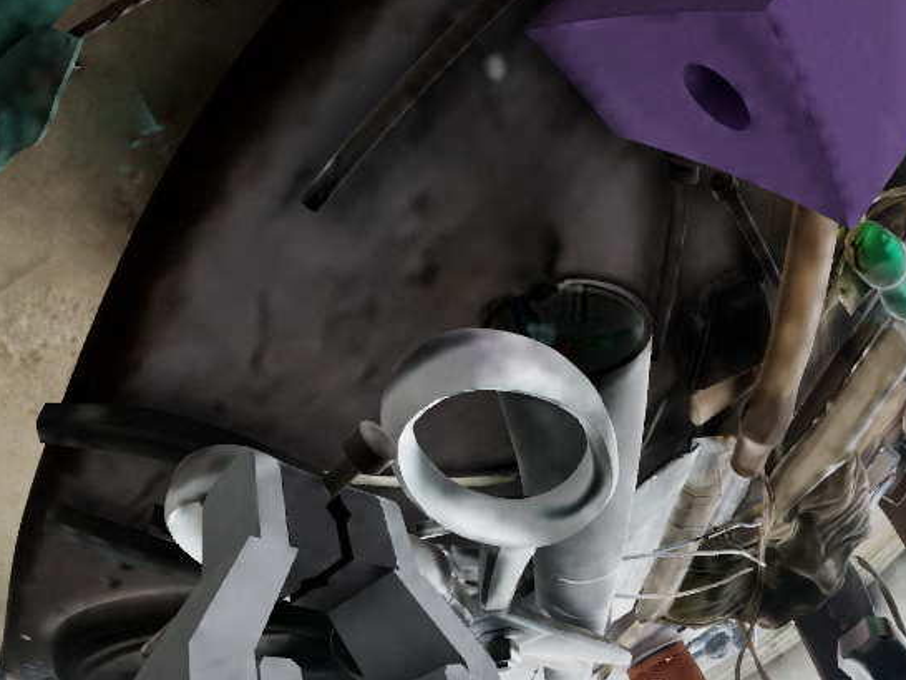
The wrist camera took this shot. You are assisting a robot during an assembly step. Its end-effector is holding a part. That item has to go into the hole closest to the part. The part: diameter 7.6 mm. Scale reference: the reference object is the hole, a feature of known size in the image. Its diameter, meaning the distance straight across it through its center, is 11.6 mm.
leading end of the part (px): x=379, y=439
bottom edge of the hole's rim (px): x=747, y=129
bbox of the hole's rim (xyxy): [682, 63, 750, 131]
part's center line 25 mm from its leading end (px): x=288, y=524
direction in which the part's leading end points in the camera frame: [0.63, -0.66, -0.41]
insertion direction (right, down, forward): [0.64, -0.66, -0.39]

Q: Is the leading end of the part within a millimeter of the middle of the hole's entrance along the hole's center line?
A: no
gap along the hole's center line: 70.9 mm
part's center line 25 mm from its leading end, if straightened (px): x=288, y=525
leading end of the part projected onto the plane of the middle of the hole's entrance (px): x=711, y=100

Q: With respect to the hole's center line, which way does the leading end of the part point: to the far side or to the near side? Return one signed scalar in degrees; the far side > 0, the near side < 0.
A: -1

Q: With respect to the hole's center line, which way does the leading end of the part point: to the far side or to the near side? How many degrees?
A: 1° to the near side

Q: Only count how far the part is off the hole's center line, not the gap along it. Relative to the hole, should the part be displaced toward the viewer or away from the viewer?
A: Toward the viewer

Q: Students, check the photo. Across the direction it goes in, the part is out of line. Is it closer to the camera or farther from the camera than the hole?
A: Farther
